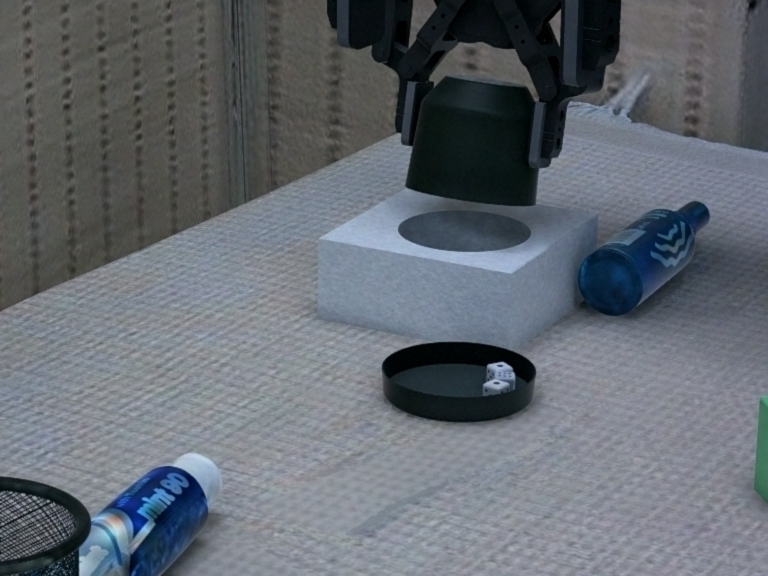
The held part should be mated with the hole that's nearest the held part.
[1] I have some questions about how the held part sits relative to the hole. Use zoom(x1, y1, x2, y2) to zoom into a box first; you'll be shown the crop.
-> zoom(340, 20, 620, 300)
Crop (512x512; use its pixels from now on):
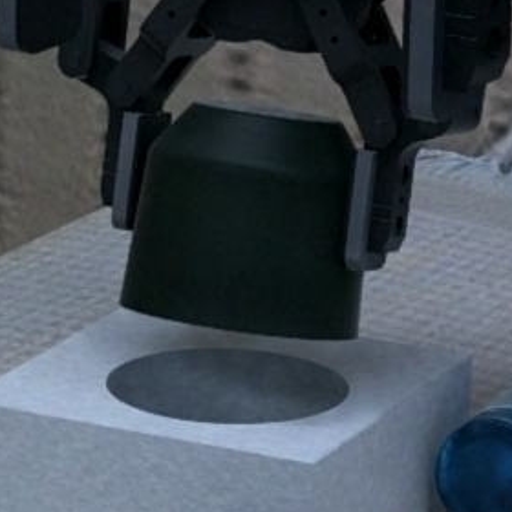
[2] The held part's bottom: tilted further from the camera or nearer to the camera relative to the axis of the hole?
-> nearer
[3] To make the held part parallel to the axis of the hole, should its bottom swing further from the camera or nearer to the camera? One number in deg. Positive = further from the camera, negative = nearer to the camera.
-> 11
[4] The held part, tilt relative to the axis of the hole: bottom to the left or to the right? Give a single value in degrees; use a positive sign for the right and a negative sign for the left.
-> -6
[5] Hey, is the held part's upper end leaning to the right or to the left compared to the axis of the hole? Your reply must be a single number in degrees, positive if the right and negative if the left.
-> 6
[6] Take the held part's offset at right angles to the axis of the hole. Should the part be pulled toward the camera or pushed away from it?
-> pushed
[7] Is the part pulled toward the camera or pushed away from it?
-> pulled
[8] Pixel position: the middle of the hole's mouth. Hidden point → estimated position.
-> (227, 385)
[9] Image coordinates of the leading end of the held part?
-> (238, 320)
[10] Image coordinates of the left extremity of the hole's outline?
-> (105, 381)
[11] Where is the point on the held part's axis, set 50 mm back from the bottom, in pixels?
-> (260, 162)
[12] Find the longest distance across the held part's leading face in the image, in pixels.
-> 242 px
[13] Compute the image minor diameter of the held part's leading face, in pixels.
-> 25 px
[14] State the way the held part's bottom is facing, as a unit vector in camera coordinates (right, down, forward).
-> [-0.14, 0.98, 0.14]
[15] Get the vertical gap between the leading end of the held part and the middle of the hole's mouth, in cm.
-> 2.37 cm
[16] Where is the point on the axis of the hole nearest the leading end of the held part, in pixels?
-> (229, 314)
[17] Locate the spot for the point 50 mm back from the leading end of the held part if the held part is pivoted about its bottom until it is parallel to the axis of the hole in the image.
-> (243, 166)
